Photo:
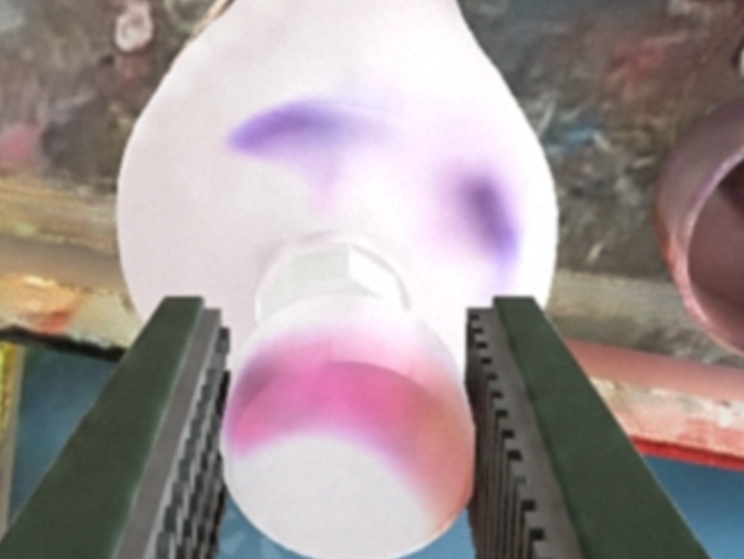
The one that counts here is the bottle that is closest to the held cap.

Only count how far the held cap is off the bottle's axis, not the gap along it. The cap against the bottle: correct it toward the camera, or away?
away
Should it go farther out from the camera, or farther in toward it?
Farther out from the camera, 9.0 mm.
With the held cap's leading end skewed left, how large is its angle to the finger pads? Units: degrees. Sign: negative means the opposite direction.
0
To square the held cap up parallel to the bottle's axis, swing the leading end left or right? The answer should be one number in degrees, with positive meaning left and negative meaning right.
-1
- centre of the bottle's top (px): [332, 346]
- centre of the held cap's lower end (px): [347, 400]
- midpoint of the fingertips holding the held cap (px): [347, 402]
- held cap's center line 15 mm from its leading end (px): [347, 462]
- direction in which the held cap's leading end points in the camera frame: [0.03, -0.33, 0.94]
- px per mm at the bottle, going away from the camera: 6.2
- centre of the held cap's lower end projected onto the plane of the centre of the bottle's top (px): [350, 290]
